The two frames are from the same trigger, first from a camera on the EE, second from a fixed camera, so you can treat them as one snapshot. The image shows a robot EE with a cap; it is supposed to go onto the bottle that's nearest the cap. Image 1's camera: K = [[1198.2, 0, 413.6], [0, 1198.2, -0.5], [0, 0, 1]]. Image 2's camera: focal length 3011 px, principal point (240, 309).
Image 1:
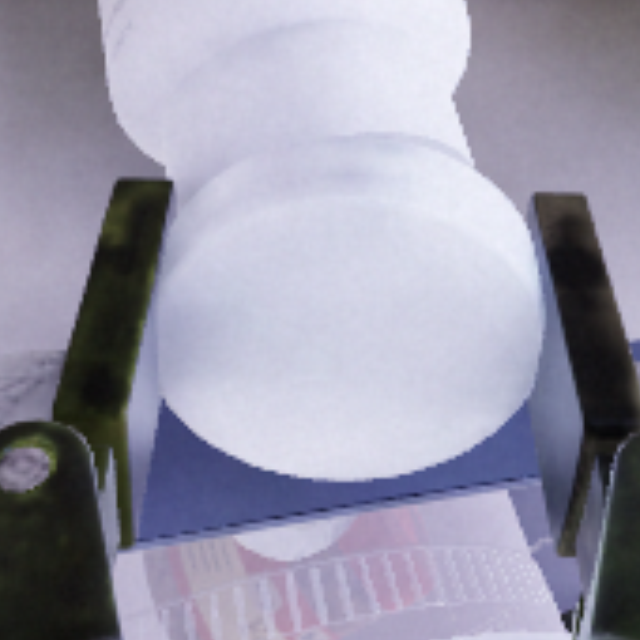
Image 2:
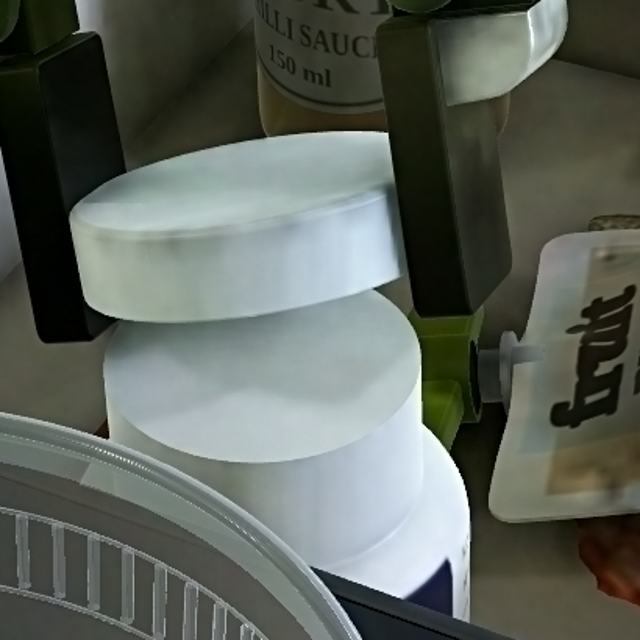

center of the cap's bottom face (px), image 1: (349, 283)
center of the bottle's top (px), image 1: (331, 222)
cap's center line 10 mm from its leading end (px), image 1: (348, 345)
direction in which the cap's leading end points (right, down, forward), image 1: [-0.04, -0.52, 0.85]
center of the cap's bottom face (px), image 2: (265, 265)
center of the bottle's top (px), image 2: (262, 359)
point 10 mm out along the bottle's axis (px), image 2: (259, 297)
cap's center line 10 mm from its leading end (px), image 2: (252, 190)
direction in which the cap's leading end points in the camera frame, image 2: [0.17, 0.95, 0.27]
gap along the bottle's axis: 0.011 m
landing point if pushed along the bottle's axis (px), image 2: (268, 337)
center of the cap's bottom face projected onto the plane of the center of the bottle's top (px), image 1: (329, 204)

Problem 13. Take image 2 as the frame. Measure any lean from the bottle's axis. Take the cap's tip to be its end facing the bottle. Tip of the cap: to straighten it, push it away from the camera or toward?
Away

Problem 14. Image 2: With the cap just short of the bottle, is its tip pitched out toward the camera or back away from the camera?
Out toward the camera

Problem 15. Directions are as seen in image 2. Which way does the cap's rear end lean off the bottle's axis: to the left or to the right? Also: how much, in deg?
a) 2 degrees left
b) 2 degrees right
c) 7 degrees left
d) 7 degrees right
c

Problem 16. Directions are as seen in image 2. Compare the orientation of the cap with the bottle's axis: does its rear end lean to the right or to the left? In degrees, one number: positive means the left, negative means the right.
7

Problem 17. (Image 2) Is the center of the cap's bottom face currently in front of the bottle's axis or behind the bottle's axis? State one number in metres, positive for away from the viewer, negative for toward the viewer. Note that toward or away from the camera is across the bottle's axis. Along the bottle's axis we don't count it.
0.005

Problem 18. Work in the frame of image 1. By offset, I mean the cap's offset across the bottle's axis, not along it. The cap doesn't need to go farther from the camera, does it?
Yes, it does.

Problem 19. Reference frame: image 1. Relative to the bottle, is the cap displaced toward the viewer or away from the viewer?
Toward the viewer
